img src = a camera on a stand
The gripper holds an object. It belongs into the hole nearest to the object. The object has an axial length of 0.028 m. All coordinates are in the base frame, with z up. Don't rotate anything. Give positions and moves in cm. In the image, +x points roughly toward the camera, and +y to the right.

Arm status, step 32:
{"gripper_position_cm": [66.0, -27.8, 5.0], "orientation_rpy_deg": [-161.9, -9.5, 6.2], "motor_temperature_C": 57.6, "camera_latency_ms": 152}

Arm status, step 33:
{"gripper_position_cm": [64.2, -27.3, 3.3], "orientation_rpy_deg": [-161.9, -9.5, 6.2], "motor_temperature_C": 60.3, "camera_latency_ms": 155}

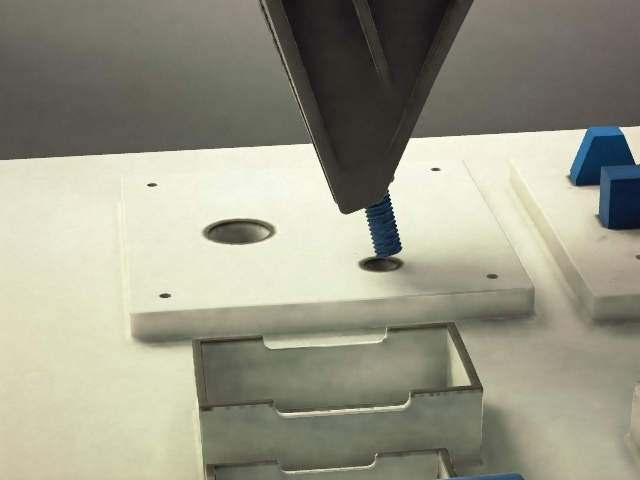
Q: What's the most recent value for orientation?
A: [-161.9, -9.5, 6.2]
